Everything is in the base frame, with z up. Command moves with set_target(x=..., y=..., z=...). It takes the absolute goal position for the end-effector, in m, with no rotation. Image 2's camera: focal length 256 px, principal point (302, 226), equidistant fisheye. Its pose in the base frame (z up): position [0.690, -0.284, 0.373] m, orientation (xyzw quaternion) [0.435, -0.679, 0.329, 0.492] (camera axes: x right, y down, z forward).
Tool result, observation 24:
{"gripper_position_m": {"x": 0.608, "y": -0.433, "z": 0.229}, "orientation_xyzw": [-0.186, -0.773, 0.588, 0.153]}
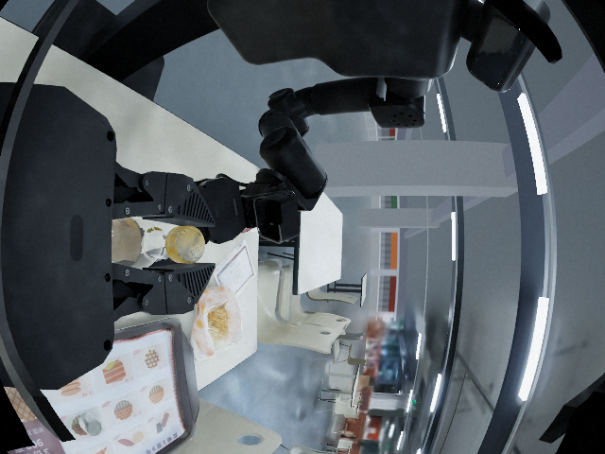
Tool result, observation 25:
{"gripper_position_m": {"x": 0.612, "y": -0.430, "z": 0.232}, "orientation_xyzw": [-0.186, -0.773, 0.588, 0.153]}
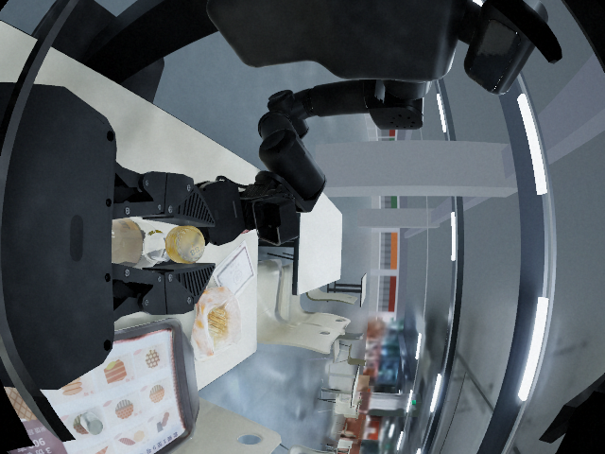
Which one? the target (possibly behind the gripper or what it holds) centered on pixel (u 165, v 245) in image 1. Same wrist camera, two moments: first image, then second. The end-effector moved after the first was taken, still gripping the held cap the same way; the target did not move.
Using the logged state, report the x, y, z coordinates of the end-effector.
{"x": 0.612, "y": -0.430, "z": 0.232}
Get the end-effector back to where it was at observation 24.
set_target(x=0.608, y=-0.433, z=0.229)
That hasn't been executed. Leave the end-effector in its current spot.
set_target(x=0.612, y=-0.430, z=0.232)
